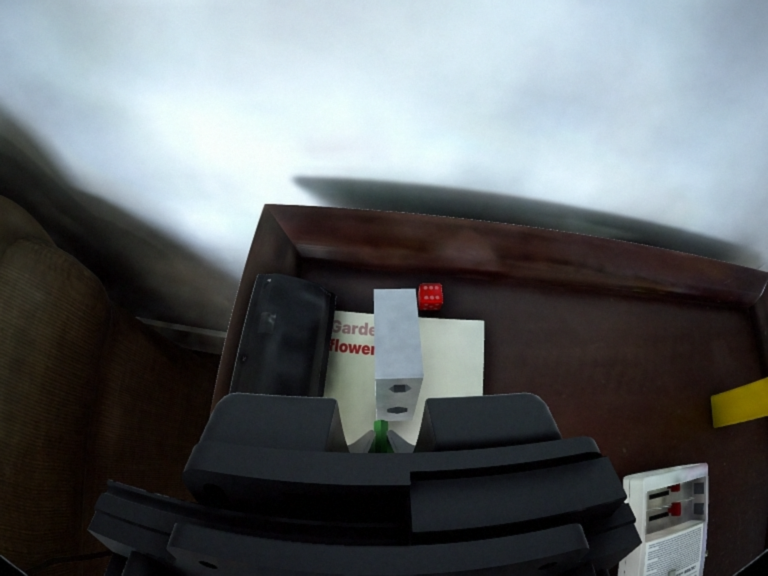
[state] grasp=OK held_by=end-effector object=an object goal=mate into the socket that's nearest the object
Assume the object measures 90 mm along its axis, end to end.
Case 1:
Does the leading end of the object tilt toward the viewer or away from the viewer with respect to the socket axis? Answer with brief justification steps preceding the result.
Leading end at (380, 423)
10 mm back along its center line: (381, 441)
If it were straight, that would be at (381, 442)
The difference has a component of 1.1 px toward the viewer
At about 0.5 px/mm, that's 1.1 / 0.5 = 2.2 mm
Its tail end leans asin(2.2 / 10) = 13° that way, so its leading end points away from the viewer
=> Away

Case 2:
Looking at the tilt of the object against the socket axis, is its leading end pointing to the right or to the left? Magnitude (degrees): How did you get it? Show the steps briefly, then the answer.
Leading end at (380, 423)
10 mm back along its center line: (381, 441)
If it were straight, that would be at (381, 442)
The difference has a component of 0.3 px to the left
At about 2.14 px/mm, that's 0.3 / 2.14 = 0.1 mm
Its tail end leans asin(0.1 / 10) = 1° that way, so its leading end points to the right
=> Right, 1°
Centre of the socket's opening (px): (397, 410)
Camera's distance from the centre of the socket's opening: 17.9 cm
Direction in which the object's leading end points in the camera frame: [-0.01, -0.62, 0.78]
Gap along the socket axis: 6.6 mm
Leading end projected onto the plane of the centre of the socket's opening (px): (380, 410)
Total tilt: 13°
